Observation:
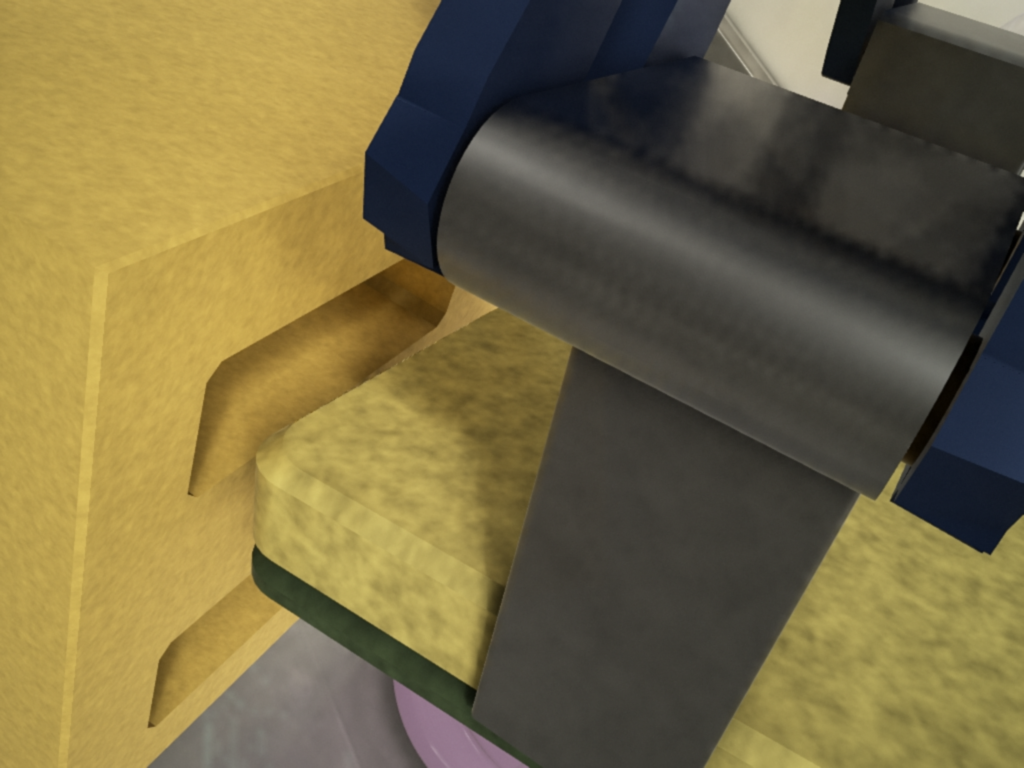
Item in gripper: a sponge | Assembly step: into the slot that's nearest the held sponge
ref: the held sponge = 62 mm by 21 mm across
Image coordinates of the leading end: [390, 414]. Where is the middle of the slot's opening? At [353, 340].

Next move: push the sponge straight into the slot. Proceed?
No. Tilt the sponge's back end 5° toward the bottom of the picture and 10° further from the camera, pivoting on its leading end. Shift the sponge 6.2 mm toward the top of the picture and 2.1 mm nearer to the camera. Then slide it straight in.
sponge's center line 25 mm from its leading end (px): [538, 491]
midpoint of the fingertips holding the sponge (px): [680, 605]
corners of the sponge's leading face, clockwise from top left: [247, 438], [504, 295], [485, 398], [242, 568]
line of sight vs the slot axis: 68°
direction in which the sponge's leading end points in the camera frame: [-0.84, -0.40, 0.37]
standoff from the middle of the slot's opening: 10.0 mm
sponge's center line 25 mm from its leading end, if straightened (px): [537, 507]
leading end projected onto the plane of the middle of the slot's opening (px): [334, 379]
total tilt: 11°
